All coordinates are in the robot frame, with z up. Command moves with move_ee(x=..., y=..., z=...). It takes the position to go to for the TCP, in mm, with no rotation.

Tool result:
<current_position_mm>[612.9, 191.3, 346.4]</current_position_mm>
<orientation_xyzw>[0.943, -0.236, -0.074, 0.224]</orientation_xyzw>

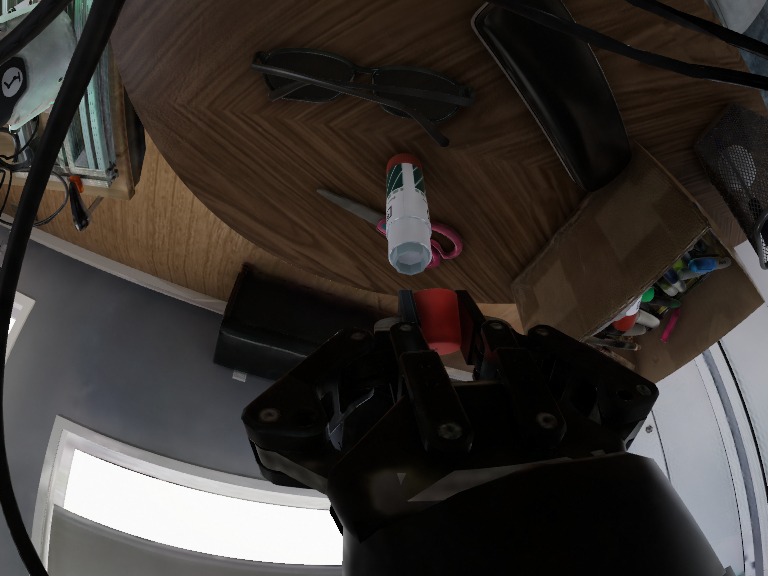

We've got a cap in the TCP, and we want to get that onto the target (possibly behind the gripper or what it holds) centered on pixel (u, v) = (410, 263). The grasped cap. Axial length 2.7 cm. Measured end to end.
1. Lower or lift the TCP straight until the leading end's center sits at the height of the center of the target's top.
move_ee(x=612.9, y=191.3, z=328.7)

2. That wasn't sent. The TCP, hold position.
move_ee(x=612.9, y=191.3, z=346.4)
